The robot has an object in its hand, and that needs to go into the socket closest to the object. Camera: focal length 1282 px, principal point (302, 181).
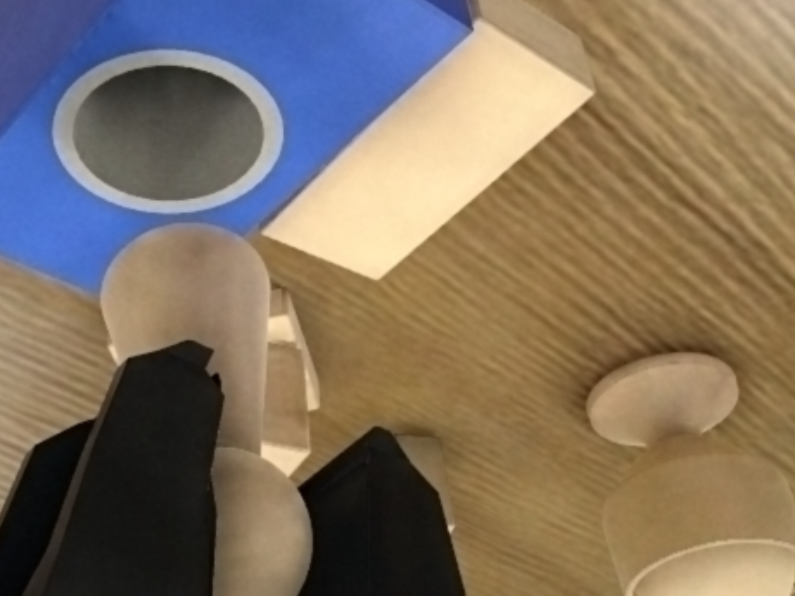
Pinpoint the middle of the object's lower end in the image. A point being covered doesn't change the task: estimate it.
(186, 293)
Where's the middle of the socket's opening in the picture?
(168, 136)
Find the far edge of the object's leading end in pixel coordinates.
(187, 362)
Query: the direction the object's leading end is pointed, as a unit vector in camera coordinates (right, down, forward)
[-0.15, -0.47, 0.87]
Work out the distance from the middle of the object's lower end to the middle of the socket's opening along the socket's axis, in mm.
26 mm
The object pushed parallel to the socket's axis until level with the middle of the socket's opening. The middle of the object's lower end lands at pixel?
(186, 163)
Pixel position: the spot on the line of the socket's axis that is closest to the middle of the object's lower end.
(167, 267)
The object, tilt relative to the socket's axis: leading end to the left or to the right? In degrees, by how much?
left, 4°
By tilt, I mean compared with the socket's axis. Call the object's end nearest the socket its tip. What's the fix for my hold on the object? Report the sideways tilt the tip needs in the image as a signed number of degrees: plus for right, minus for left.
4°
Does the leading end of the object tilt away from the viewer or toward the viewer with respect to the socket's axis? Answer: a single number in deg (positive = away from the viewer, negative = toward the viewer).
18
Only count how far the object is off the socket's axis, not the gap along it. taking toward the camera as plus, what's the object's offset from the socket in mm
-6 mm
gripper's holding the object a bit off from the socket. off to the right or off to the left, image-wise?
to the right
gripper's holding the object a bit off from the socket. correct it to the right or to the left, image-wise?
to the left
